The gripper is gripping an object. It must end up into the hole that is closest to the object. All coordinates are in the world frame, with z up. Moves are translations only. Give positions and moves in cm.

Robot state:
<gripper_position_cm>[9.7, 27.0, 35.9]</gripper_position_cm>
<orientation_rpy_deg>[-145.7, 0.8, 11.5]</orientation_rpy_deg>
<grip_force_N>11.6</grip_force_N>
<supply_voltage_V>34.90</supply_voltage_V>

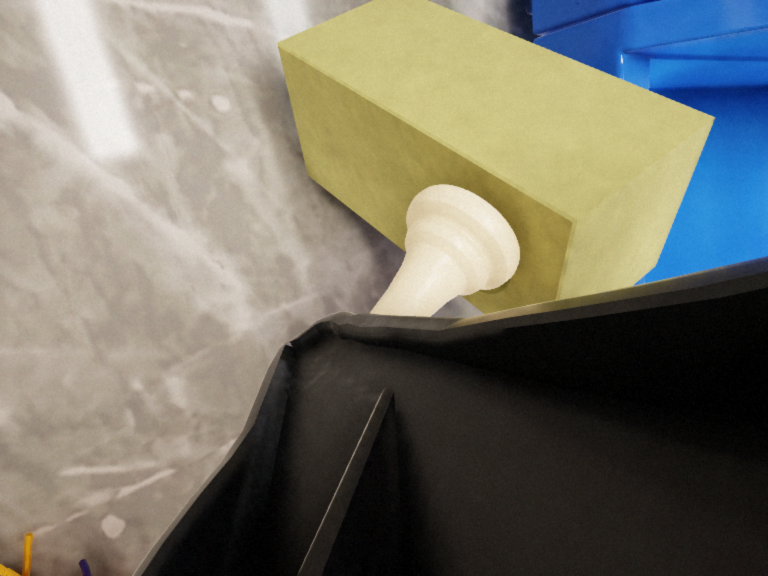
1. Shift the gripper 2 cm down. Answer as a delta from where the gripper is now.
[0.0, 0.0, -2.0]
